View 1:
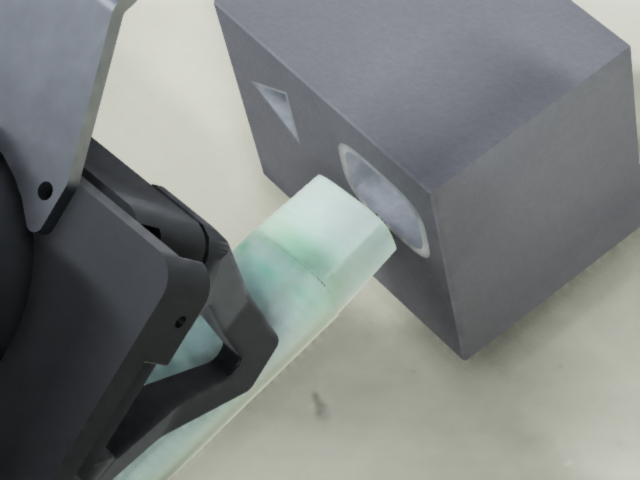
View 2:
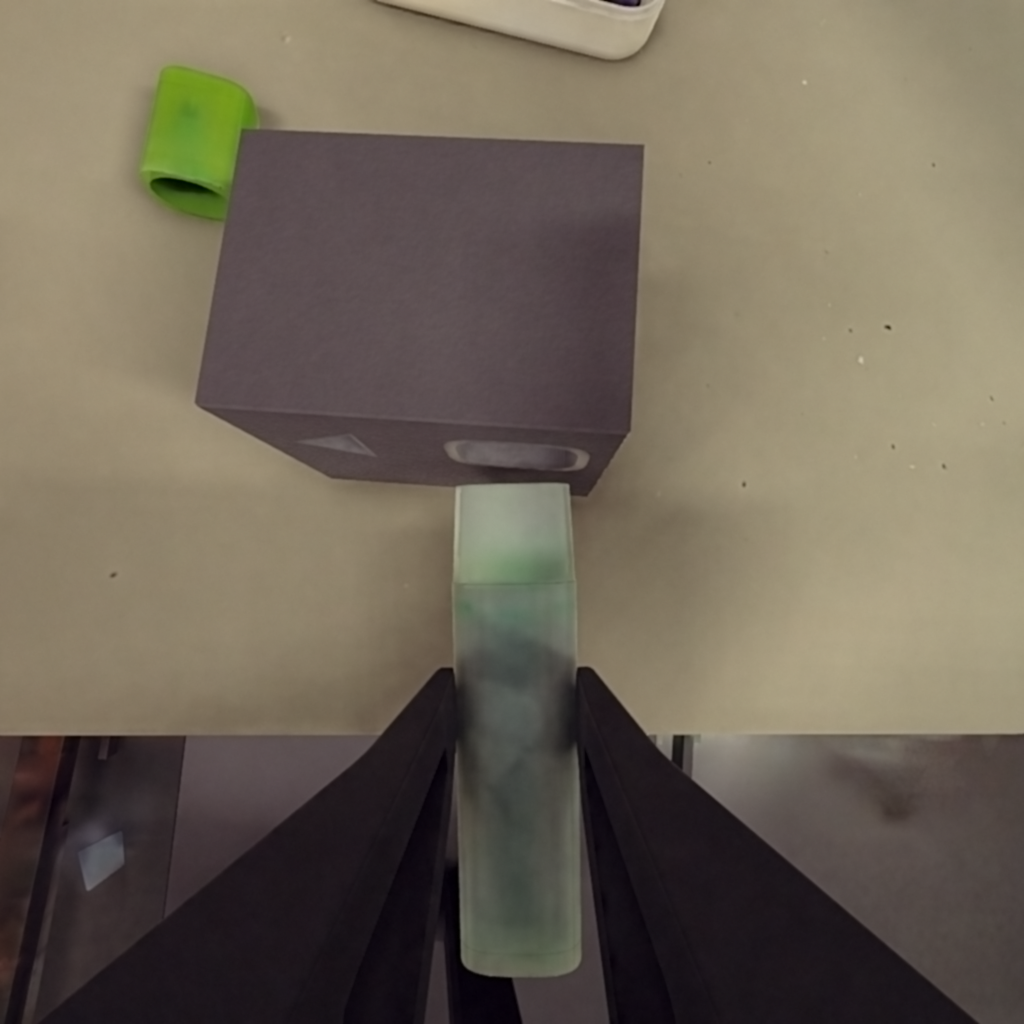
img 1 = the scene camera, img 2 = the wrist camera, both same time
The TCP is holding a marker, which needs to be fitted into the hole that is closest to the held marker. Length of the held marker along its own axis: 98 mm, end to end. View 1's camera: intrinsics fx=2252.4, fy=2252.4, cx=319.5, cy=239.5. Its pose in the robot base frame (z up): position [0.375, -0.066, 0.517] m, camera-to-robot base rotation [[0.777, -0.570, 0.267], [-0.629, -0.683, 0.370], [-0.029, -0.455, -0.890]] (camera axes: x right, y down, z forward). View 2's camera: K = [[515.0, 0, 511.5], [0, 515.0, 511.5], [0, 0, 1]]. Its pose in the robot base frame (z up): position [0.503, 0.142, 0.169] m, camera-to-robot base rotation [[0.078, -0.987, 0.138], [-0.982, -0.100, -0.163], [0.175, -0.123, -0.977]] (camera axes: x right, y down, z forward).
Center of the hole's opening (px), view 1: (383, 200)
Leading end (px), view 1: (357, 212)
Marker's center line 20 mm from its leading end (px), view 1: (296, 271)
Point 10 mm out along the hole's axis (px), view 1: (350, 225)
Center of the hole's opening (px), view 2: (516, 456)
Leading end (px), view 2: (512, 486)
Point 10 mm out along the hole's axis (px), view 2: (513, 500)
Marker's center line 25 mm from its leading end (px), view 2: (514, 601)
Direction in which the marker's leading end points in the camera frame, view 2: [-0.02, -1.00, 0.03]
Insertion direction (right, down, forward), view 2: [0.08, -0.99, 0.14]
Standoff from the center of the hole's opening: 7.3 mm
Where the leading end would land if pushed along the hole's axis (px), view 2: (515, 454)
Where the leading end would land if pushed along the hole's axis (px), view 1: (381, 194)

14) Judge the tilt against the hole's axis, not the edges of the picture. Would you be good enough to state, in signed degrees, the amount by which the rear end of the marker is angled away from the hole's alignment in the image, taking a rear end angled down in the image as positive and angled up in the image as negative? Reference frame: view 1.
+8.0°

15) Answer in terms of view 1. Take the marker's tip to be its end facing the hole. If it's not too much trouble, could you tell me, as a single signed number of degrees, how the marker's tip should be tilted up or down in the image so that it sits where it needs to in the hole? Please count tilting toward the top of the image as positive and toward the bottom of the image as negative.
-8.0°

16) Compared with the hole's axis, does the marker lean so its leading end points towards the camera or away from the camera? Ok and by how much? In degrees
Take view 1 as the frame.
2.2 degrees towards

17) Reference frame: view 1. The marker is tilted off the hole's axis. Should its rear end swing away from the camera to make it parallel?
No

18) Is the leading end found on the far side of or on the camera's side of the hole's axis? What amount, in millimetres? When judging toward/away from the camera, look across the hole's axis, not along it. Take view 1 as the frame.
1.7 mm to the camera's side

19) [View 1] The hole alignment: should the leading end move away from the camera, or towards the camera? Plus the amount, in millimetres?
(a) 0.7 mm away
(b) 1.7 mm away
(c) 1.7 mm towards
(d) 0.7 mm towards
b
